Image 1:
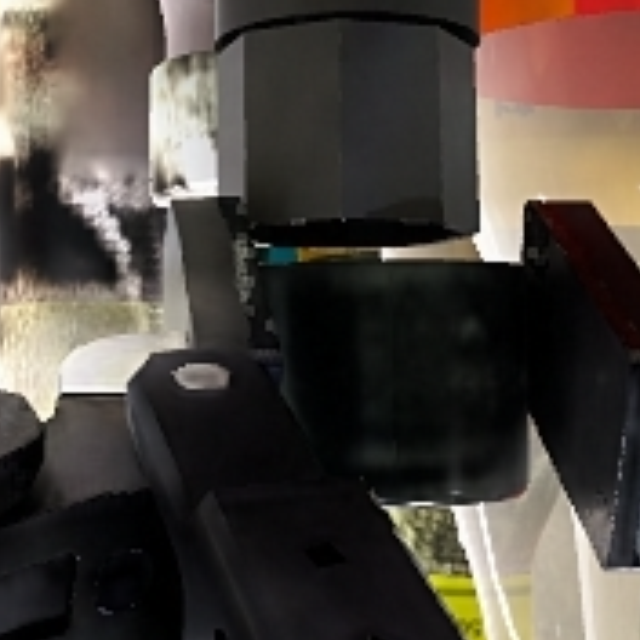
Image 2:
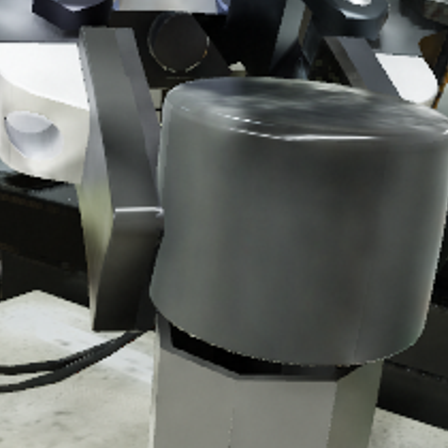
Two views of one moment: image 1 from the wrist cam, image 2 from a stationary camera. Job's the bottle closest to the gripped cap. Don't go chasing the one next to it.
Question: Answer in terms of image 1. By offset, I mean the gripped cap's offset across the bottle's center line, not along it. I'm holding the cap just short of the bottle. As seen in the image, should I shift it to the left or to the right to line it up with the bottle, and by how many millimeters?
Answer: To the left, 2.4 mm

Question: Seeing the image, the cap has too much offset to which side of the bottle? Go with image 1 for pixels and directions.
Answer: The right

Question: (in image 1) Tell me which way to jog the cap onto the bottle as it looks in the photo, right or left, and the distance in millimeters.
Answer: Left, 2.4 millimeters

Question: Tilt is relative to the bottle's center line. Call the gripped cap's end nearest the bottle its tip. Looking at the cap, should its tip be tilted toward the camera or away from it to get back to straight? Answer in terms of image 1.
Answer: away

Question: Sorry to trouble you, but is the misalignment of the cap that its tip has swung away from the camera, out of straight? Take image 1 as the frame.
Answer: No
